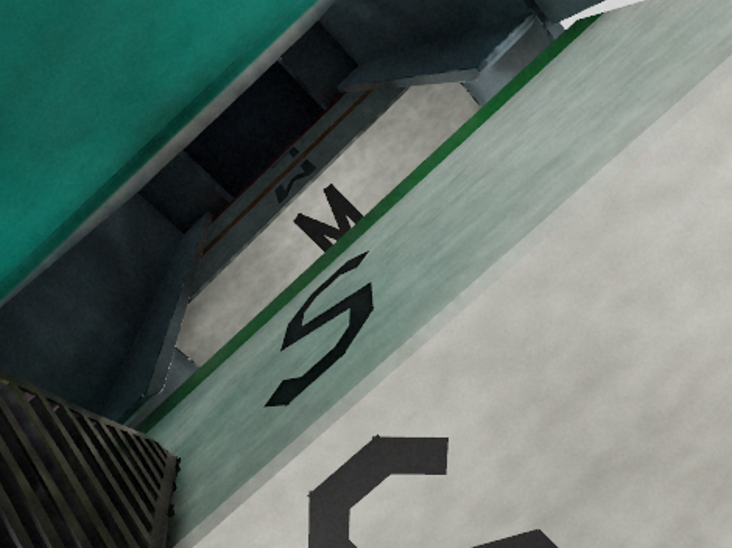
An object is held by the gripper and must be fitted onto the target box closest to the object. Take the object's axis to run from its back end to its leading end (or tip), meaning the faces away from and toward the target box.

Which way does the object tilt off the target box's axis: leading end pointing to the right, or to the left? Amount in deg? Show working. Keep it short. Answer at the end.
Leading end at [402, 310]
50 mm back along its center line: [433, 464]
If it were straight, that would be at [504, 448]
The difference has a component of 69.0 px to the left
At about 7.01 px/mm, that's 69.0 / 7.01 = 9.8 mm
Its back end leans asin(9.8 / 50) = 11° that way, so its leading end points to the right
=> Right, 11°
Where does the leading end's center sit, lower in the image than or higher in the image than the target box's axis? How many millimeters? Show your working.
Leading end at [402, 310], target box at [342, 232]
Gap along the axis ≈ 77.2 mm
Pushed straight on, it lands at [342, 230]
Its miss has a component of 2.0 px toward the top of the picture
Scale that way ≈ 2.69 px/mm
Offset = 2.0 / 2.69 = 0.7 mm
=> Higher, 0.7 mm
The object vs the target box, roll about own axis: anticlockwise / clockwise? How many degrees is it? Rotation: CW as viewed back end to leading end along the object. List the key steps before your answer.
Across its leading end, its midline runs from [186, 502] to [643, 95]
Matched to the target box, that would run from [185, 501] to [644, 96]
So it's rolled about 0°
=> 0°
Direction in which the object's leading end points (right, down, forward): [-0.02, -0.17, 0.99]
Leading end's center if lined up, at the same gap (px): [402, 313]
